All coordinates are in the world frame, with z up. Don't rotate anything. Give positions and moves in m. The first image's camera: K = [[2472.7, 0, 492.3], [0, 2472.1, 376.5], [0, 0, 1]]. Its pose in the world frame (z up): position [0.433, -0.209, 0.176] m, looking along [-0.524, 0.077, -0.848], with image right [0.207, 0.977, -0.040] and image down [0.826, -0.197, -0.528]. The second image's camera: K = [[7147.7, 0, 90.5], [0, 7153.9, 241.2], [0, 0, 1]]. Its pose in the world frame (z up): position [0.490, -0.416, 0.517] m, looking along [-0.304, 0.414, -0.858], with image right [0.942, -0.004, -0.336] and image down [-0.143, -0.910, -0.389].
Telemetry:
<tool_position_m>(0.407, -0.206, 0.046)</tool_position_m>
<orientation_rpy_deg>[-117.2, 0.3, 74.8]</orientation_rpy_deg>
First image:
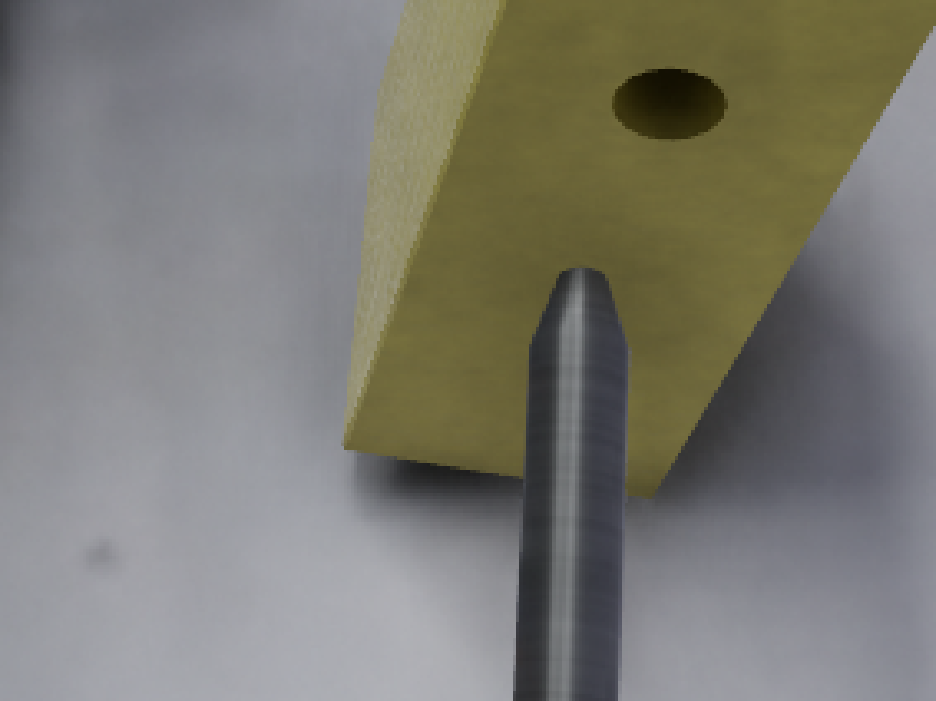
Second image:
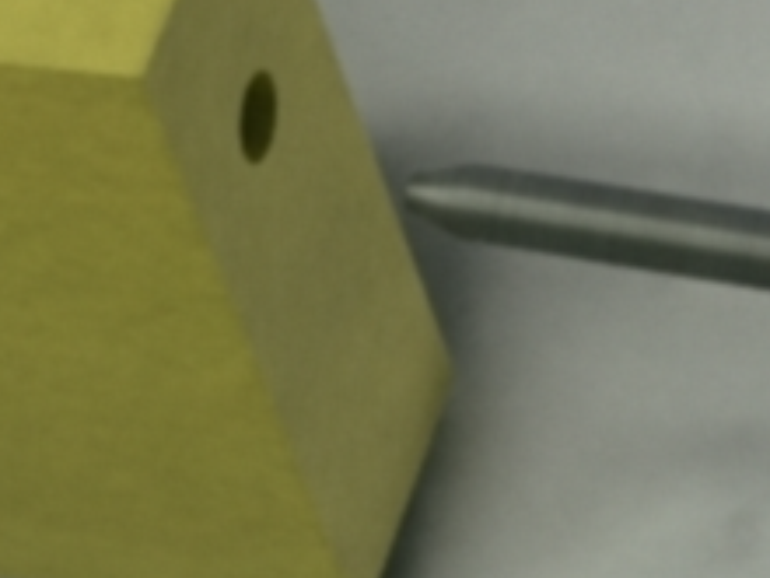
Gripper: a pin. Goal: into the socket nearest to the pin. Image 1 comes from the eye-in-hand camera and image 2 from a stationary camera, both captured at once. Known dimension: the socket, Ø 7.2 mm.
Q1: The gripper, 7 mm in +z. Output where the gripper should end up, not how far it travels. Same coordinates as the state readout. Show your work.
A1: Now at (0.407, -0.206, 0.046)
Move by (0.000, 0.000, 0.007)
x: 0.407 + 0.000 = 0.407
y: -0.206 + 0.000 = -0.206
z: 0.046 + 0.007 = 0.053
Answer: (0.407, -0.206, 0.053)
